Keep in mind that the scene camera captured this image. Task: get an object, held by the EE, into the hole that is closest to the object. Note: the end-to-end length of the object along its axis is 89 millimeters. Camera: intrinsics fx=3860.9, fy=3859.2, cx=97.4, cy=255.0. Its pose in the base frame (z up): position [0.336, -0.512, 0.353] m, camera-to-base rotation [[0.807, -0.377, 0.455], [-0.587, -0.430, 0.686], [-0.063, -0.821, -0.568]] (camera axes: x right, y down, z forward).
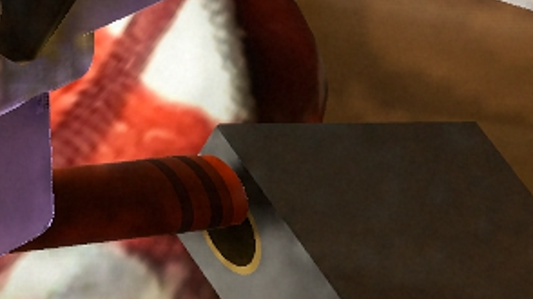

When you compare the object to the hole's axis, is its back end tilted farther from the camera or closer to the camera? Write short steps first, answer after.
Leading end at [224, 189]
20 mm back along its center line: [112, 201]
If it were straight, that would be at [105, 192]
The difference has a component of 6.7 px closer to the camera
At about 5.11 px/mm, that's 6.7 / 5.11 = 1.3 mm
Its back end leans asin(1.3 / 20) = 4° that way, so its leading end points farther from the camera
Final answer: closer
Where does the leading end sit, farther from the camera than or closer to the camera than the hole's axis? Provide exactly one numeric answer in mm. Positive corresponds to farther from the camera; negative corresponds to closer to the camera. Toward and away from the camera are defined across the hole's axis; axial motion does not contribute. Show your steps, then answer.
Leading end at [224, 189], hole at [228, 225]
Gap along the axis ≈ 2.9 mm
Pushed straight in, it lands at [241, 188]
Its miss has a component of 14.2 px closer to the camera
Scale that way ≈ 5.14 px/mm
Offset = 14.2 / 5.14 = 2.8 mm
Final answer: -2.8
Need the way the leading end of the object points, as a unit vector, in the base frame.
[0.93, 0.09, -0.36]
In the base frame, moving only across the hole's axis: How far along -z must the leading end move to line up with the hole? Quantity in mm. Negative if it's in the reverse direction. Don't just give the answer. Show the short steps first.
Move down in the image ≈ 4.8 mm, along [-0.35, -0.44, -0.83]
Move farther from the camera ≈ 2.8 mm, along [-0.17, 0.90, -0.40]
z: 4.8 × -0.83 + 2.8 × -0.4 = -5.1 mm
Final answer: 5.1
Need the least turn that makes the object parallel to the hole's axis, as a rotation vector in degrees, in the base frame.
[-2, 1, -5]
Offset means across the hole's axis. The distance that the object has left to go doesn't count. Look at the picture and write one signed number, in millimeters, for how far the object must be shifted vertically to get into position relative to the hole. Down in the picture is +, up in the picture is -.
+4.8 mm
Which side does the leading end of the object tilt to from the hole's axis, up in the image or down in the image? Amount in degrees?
up, 3 degrees
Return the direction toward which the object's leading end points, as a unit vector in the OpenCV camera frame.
[0.72, -0.09, 0.69]
